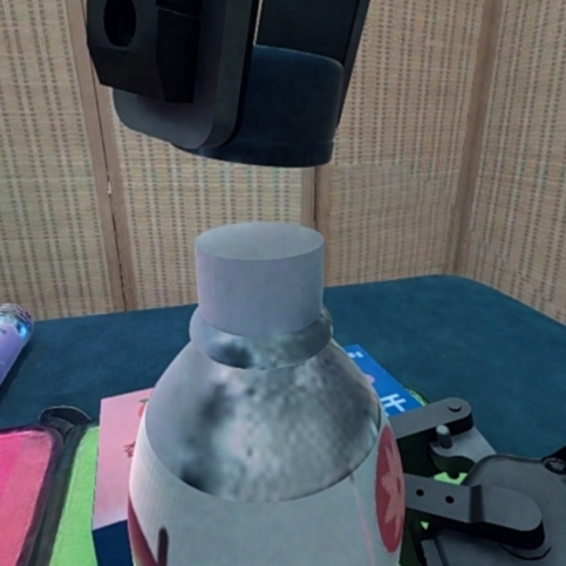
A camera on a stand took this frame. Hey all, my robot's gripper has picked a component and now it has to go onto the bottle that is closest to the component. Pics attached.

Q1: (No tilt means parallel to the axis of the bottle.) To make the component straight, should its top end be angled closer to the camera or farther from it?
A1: It should be angled farther from the camera.
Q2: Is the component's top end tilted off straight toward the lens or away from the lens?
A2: Toward the lens, 5 degrees.
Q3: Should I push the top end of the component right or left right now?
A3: Left
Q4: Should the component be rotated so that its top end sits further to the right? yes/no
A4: no
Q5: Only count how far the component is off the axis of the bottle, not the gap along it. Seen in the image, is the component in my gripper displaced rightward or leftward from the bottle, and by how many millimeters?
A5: Leftward, 1.4 mm
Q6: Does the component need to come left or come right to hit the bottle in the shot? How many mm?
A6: Right, 1.4 mm
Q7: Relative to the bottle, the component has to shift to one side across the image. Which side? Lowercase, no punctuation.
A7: right
